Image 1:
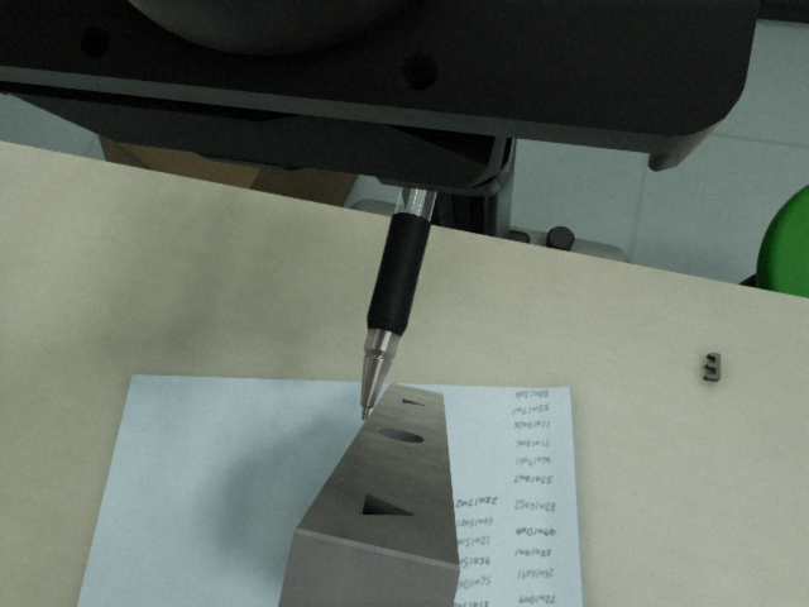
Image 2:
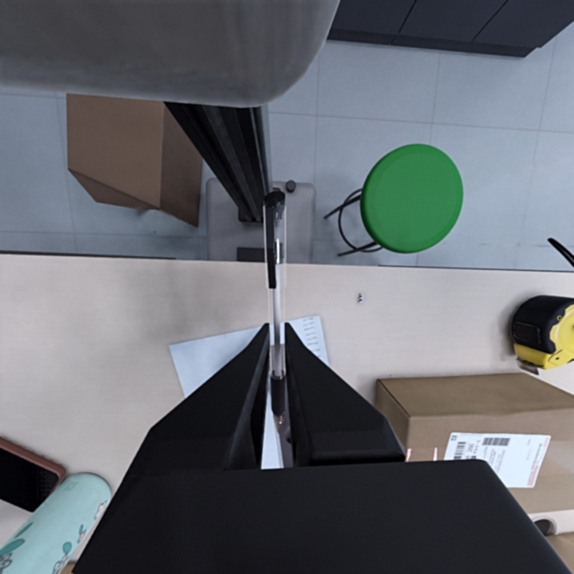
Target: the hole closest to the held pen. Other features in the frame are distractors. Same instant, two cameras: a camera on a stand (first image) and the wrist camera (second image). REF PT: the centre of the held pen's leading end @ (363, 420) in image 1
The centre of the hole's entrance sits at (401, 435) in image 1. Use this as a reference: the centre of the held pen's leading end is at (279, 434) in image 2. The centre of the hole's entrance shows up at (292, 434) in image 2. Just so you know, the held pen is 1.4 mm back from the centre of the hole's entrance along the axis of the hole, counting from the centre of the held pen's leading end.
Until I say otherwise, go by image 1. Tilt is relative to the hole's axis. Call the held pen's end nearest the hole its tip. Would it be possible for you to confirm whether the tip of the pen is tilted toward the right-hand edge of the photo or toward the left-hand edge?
It is tilted toward the left-hand edge.

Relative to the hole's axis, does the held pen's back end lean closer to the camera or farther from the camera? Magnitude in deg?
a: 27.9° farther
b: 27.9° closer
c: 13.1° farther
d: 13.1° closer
c

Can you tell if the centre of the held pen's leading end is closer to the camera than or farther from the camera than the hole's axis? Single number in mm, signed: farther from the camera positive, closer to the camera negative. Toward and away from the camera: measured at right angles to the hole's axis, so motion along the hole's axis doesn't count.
2

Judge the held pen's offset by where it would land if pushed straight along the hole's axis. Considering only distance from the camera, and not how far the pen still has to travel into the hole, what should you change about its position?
Move it closer to the camera
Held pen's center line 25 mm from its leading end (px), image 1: (387, 321)
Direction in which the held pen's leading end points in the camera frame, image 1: [-0.22, 0.95, -0.23]
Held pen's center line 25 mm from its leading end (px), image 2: (278, 407)
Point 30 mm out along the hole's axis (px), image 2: (294, 412)
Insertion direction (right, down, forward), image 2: [-0.03, 0.88, 0.47]
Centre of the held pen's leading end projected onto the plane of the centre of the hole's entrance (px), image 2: (279, 434)
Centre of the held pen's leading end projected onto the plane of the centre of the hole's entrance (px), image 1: (362, 425)
